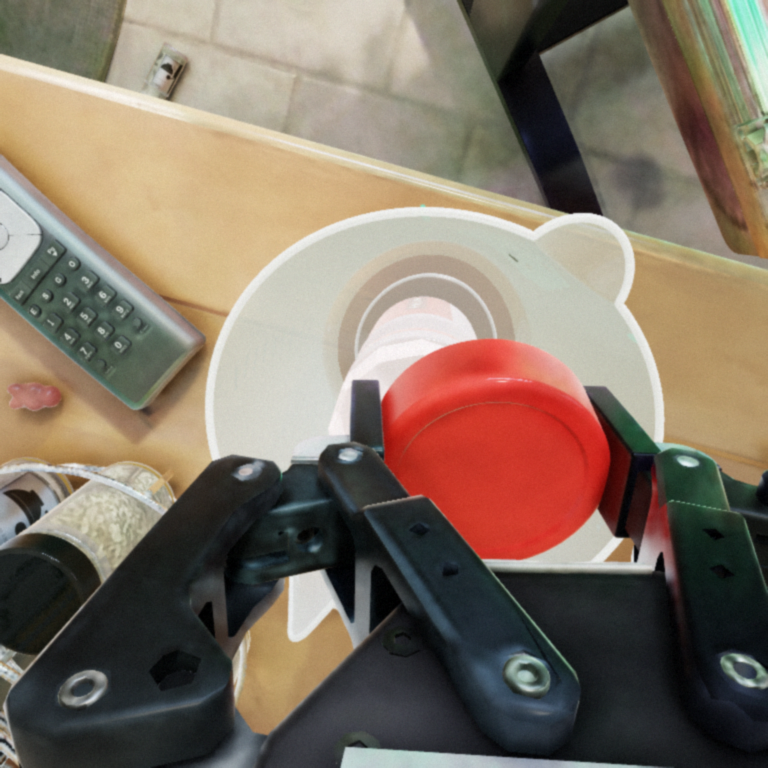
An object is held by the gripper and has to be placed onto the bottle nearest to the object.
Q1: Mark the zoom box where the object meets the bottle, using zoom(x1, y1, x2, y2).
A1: zoom(270, 110, 730, 570)
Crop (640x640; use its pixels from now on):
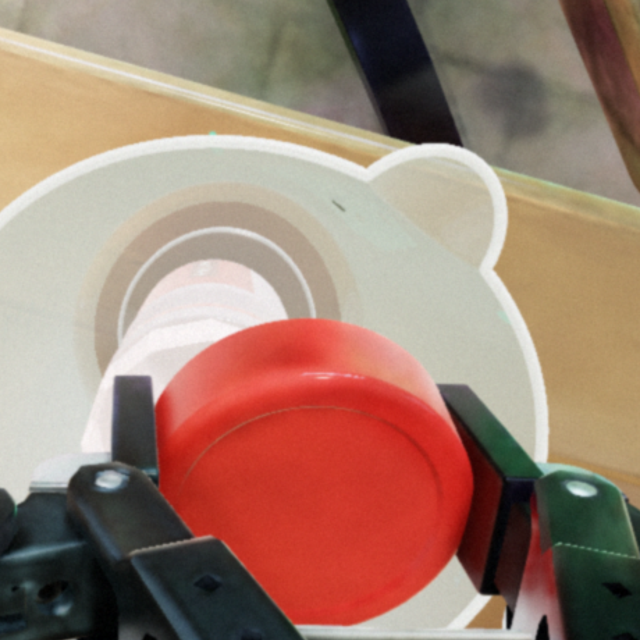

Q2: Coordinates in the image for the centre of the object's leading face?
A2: [294, 451]

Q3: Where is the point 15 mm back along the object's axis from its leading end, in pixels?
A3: [305, 502]

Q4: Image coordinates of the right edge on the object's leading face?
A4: [447, 435]

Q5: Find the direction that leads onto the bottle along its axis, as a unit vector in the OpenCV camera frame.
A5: [0.06, -0.25, 0.97]

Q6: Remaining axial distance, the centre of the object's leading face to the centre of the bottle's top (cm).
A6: 1.32 cm

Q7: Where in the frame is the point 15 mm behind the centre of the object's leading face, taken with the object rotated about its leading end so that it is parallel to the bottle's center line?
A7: [302, 480]

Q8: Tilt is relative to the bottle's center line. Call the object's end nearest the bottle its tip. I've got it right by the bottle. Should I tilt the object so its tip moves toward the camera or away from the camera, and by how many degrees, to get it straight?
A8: Tip away from the camera, 16°

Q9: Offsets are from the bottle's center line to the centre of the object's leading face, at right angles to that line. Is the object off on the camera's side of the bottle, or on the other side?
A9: the camera's side

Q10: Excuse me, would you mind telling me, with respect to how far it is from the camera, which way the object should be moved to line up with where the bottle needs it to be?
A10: Farther from the camera
